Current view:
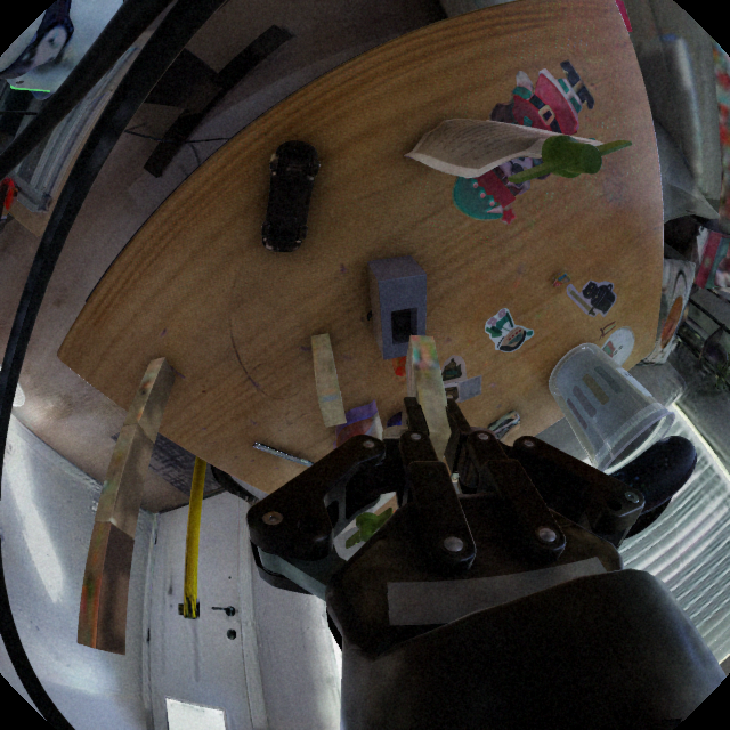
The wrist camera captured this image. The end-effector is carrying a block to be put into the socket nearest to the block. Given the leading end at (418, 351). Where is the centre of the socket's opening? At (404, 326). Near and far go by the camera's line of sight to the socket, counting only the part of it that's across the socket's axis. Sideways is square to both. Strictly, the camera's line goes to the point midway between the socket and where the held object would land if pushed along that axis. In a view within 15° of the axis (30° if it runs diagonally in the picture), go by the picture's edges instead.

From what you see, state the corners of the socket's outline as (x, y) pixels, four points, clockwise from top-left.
(390, 311), (417, 307), (416, 340), (392, 345)
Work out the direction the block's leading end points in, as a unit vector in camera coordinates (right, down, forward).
[0.03, -0.64, 0.77]
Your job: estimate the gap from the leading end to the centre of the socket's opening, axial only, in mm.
30.8 mm
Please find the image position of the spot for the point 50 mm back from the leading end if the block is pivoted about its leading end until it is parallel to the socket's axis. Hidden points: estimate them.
(447, 407)
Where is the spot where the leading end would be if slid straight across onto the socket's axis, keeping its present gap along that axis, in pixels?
(418, 352)
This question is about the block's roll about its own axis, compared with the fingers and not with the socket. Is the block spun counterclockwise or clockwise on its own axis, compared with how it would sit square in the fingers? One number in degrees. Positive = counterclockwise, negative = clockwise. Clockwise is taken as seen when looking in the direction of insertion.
0
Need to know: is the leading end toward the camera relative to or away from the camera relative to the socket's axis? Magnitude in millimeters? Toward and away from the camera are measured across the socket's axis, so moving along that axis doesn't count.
Toward, 0.7 mm
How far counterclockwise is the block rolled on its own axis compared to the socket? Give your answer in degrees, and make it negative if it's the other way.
-8
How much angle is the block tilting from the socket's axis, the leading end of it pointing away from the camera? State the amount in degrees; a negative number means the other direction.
+6
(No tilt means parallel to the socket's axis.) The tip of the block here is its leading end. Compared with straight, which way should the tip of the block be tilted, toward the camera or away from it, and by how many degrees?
Toward the camera, 6°
